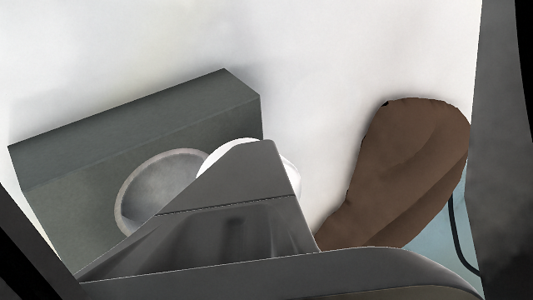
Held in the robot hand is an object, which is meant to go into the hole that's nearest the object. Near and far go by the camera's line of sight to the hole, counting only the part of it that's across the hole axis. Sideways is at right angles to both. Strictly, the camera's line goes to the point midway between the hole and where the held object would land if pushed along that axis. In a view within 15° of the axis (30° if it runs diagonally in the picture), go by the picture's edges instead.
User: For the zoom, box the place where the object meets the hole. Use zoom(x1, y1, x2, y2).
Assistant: zoom(110, 0, 400, 290)
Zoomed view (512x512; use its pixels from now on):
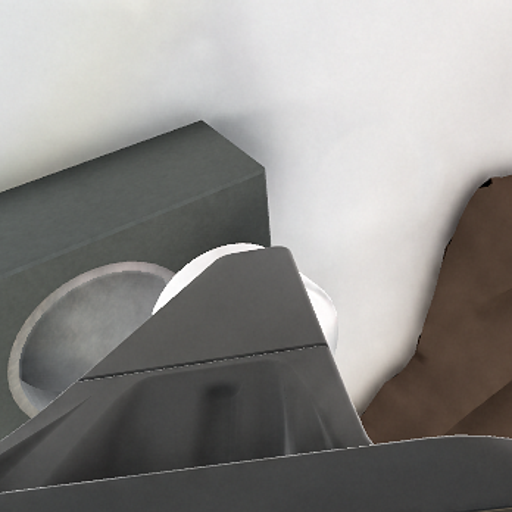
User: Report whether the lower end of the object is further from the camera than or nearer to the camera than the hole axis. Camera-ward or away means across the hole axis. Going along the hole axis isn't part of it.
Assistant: Nearer
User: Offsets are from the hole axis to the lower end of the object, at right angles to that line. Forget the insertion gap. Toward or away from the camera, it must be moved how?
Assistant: Away from the camera
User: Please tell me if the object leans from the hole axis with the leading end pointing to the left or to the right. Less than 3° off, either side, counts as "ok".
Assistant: ok
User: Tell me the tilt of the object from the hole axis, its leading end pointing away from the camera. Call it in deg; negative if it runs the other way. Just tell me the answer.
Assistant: 5
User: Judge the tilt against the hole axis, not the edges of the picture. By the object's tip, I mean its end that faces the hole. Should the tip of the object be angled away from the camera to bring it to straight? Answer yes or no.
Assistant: no
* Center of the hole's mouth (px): [109, 348]
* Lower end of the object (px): [222, 313]
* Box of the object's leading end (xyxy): [147, 240, 290, 380]
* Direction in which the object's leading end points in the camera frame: [-0.51, -0.45, 0.73]
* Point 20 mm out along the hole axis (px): [158, 417]
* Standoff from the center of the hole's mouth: 15.0 mm
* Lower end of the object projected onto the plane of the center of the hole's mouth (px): [180, 268]
